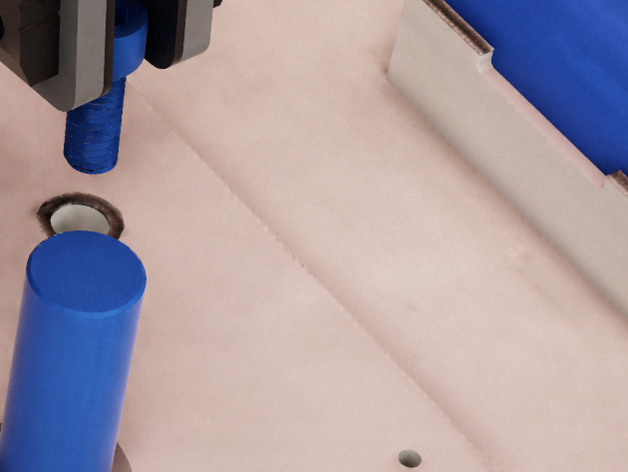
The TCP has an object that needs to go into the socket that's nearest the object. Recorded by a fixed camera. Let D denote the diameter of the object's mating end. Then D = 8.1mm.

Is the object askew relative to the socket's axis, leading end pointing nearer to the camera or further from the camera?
nearer
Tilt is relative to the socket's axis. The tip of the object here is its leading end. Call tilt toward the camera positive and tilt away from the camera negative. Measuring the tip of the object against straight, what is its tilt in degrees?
+2°
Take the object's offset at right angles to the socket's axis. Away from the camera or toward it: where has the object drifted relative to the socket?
Away from it
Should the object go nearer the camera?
Yes
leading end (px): (90, 156)
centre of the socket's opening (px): (80, 222)
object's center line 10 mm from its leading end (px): (95, 105)
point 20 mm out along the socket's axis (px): (96, 125)
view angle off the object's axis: 49 deg
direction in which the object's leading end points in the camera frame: [-0.09, 0.75, 0.65]
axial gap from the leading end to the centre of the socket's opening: 7 mm
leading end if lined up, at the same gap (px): (85, 190)
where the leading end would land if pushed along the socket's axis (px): (84, 188)
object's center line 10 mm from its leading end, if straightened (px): (98, 107)
